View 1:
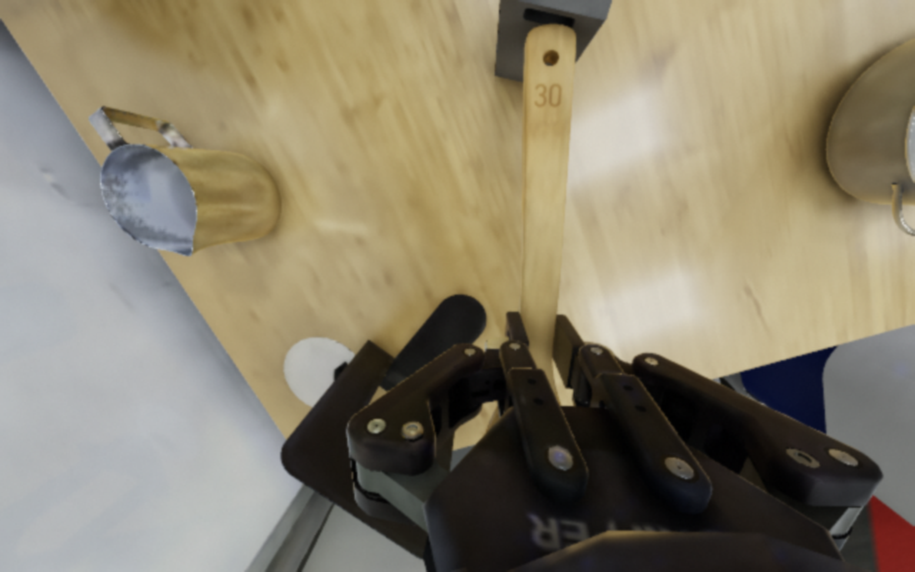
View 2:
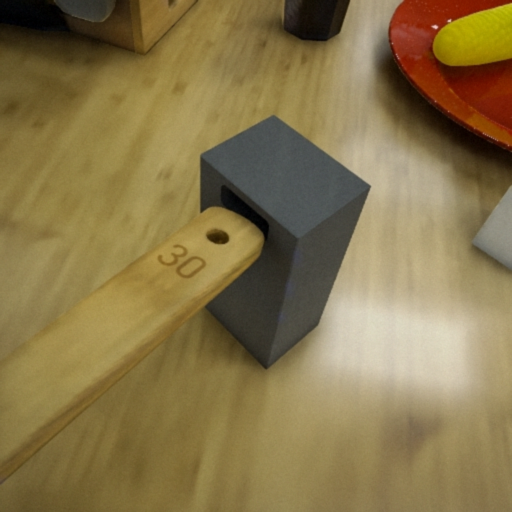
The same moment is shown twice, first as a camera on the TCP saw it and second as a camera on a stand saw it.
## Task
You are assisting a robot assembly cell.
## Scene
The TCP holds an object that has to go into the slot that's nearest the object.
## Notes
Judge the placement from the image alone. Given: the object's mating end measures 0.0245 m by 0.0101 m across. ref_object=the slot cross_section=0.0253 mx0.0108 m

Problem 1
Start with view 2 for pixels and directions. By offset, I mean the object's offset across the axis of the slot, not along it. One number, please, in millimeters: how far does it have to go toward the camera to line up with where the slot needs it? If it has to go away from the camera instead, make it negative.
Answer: +1.6 mm
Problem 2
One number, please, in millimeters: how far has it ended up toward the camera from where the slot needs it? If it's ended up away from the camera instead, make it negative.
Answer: -1.6 mm
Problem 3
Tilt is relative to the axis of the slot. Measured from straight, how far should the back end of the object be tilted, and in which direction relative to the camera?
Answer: 17°, away from the camera
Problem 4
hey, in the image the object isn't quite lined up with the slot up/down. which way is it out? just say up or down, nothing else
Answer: down
